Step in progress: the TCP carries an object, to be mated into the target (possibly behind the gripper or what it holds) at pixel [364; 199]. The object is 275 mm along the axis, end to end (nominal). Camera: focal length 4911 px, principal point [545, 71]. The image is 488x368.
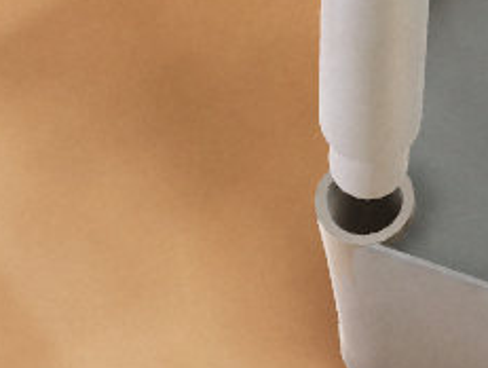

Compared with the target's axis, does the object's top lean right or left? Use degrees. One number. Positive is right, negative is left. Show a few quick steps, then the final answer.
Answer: Leading end at [368, 163]
50 mm back along its center line: [373, 28]
If it were straight, that would be at [335, 15]
The difference has a component of 34.5 px right
At about 6.65 px/mm, that's 34.5 / 6.65 = 5.2 mm
Its top leans asin(5.2 / 50) = 6° that way, so its leading end points left
Final answer: 6
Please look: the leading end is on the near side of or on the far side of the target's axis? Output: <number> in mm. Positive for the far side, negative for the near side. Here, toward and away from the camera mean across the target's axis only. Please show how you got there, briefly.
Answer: Leading end at [368, 163], target at [364, 199]
Gap along the axis ≈ 29.3 mm
Pushed straight in, it lands at [386, 242]
Its miss has a component of 46.1 px to the near side
Scale that way ≈ 5.43 px/mm
Offset = 46.1 / 5.43 = 8.5 mm
Final answer: -8.5
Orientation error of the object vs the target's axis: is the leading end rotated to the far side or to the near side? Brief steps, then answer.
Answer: If it were straight, the object would be seen about 27° from end-on
It's seen about 24° from end-on
Its top leans 27 - 24 = 3° to the near side, so its leading end points to the far side
Final answer: far side
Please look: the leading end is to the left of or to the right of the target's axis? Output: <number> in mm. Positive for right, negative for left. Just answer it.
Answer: 1.9
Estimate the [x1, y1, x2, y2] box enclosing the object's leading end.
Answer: [329, 127, 407, 198]
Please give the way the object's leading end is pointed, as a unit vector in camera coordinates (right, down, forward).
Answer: [-0.05, 0.42, 0.91]
